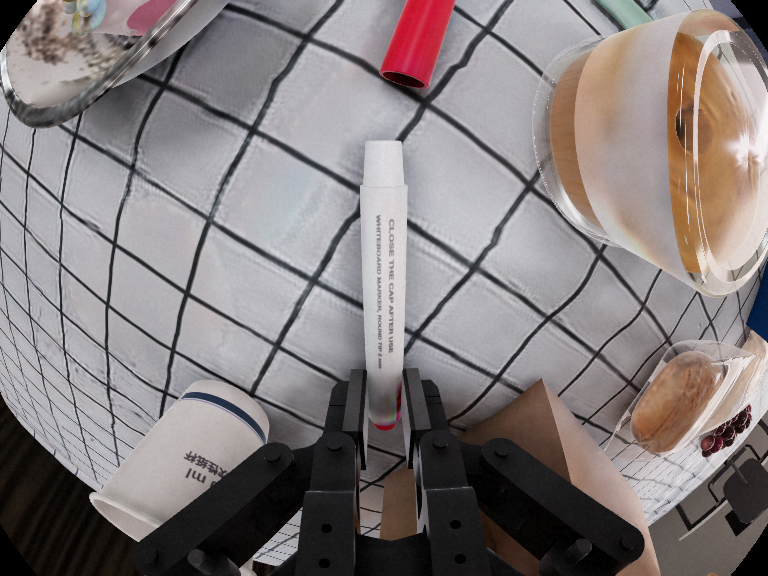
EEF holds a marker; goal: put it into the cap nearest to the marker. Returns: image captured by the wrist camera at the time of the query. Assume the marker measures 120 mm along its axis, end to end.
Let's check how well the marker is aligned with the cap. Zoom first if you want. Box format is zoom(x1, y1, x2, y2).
zoom(250, 0, 530, 280)
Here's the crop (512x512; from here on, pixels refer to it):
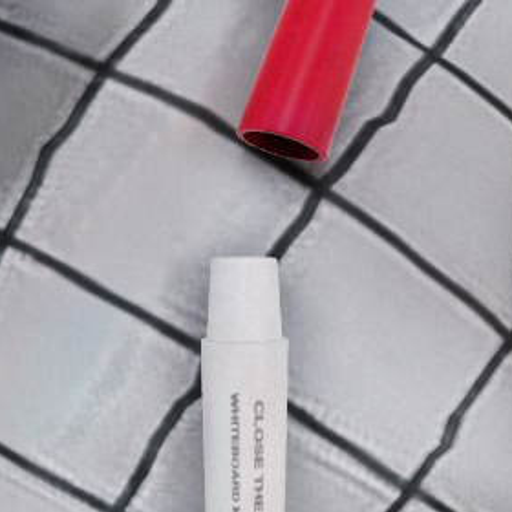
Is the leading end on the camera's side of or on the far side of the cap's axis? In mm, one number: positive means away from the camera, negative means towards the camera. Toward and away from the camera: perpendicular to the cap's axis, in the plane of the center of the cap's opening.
0
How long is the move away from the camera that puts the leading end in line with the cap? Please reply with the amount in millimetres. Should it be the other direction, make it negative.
0
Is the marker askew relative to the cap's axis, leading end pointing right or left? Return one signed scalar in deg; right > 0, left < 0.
-17
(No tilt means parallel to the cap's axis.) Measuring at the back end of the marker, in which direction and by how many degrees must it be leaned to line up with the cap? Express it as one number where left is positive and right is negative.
+17°
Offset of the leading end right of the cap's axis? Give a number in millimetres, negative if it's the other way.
0
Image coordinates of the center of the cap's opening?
[281, 146]
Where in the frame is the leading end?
[244, 257]
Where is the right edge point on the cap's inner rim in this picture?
[319, 158]
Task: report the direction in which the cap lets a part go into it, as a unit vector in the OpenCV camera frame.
[0.29, -0.87, -0.39]
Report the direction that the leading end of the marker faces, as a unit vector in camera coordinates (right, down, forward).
[0.00, -0.91, -0.41]
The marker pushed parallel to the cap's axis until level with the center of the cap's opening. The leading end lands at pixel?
[280, 145]
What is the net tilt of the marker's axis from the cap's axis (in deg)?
17°
